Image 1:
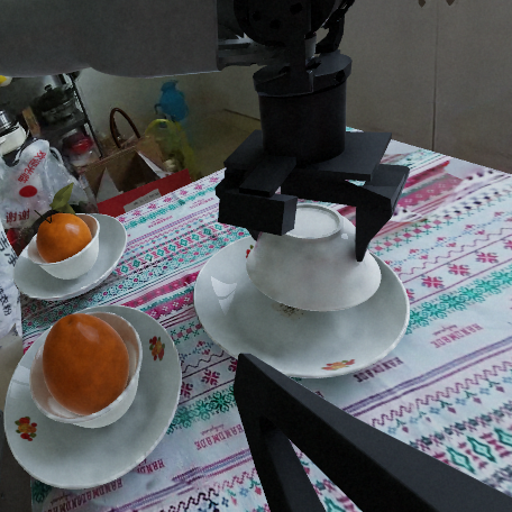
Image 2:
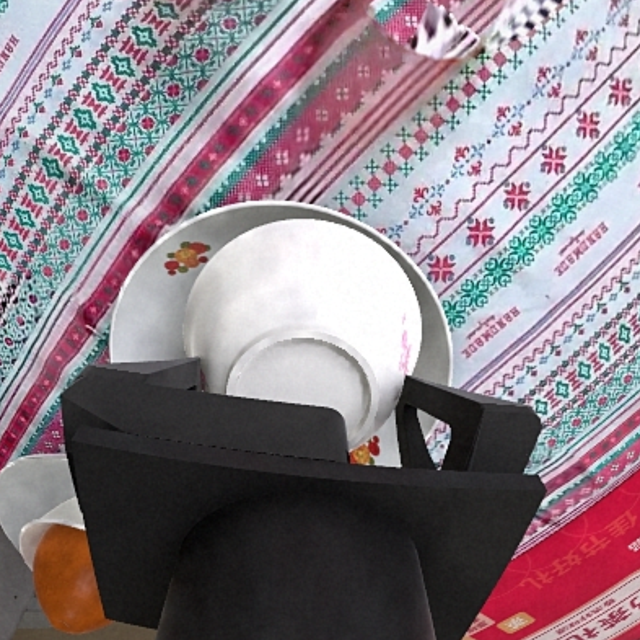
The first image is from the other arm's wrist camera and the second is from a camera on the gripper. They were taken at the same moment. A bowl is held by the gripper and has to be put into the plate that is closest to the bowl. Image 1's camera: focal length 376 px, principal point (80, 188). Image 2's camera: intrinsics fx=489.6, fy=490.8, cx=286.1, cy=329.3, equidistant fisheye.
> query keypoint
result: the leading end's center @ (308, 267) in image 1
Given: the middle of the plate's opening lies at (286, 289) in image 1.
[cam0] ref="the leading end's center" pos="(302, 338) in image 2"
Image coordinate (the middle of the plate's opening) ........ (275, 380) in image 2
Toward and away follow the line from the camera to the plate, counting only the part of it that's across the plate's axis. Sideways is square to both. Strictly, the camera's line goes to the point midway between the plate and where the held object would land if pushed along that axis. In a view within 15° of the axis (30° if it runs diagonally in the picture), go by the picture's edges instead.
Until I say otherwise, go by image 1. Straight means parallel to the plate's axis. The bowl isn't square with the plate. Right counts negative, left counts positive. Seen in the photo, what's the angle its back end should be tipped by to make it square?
4°

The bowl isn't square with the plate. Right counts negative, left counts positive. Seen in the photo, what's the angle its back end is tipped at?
-4°

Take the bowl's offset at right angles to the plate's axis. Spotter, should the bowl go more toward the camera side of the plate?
Yes

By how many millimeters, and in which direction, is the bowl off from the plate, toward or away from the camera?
22 mm away from the camera

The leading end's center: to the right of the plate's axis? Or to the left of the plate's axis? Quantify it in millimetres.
21 mm right

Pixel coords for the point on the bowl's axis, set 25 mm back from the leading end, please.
(307, 247)

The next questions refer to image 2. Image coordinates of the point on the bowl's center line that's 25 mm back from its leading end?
(302, 362)

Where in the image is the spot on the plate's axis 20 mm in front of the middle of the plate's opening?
(270, 402)

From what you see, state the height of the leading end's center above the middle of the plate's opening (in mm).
6

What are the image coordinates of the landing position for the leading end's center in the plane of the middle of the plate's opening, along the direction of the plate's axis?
(303, 332)

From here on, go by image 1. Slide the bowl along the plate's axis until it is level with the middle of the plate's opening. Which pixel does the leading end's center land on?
(308, 272)

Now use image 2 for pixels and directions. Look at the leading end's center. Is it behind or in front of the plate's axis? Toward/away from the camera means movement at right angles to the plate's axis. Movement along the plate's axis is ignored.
In front

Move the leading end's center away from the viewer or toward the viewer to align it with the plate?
Away
